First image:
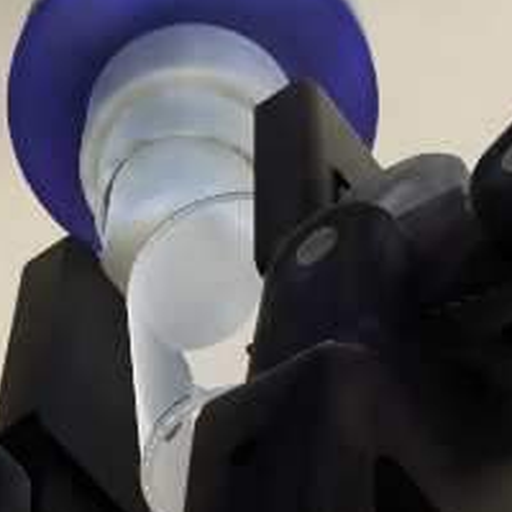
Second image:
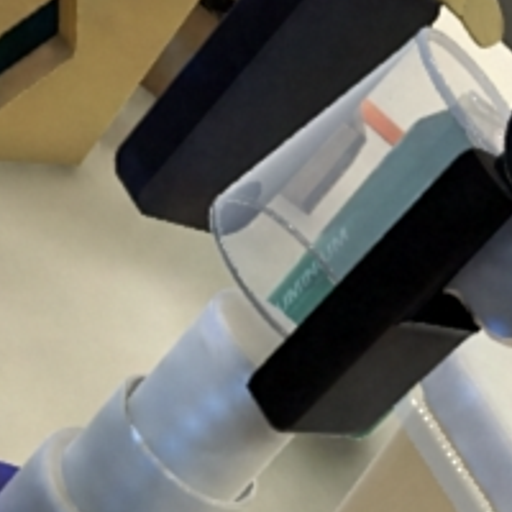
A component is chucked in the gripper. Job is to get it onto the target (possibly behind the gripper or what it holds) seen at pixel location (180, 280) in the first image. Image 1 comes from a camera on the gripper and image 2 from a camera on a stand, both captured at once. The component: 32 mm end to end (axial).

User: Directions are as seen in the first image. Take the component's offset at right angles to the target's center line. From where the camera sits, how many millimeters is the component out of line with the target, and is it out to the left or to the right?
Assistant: 7.4 mm, to the right
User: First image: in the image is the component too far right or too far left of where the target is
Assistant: too far right
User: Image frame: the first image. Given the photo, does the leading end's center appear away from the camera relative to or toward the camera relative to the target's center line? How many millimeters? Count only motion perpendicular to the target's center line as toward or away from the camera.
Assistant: away, 0.2 mm
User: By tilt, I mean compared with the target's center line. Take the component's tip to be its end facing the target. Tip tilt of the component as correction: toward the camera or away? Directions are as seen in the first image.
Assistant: As correction, the tip should be tilted 4° away from the camera.
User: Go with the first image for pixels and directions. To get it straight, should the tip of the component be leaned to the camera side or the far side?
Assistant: Lean it 4° to the far side.
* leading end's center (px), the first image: (250, 298)
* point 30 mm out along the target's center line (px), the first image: (171, 425)
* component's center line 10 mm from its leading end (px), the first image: (248, 349)
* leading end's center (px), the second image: (290, 287)
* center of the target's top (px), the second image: (276, 343)
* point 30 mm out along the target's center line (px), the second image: (444, 153)
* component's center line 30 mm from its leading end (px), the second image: (470, 109)
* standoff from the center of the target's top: 3.5 mm
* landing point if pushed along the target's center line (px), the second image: (273, 307)
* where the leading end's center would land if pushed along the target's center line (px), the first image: (249, 284)
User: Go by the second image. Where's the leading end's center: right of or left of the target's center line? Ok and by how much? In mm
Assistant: left, 2.9 mm
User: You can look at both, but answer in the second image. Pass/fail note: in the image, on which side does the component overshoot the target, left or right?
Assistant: Left
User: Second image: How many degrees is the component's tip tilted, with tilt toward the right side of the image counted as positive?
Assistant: -4°
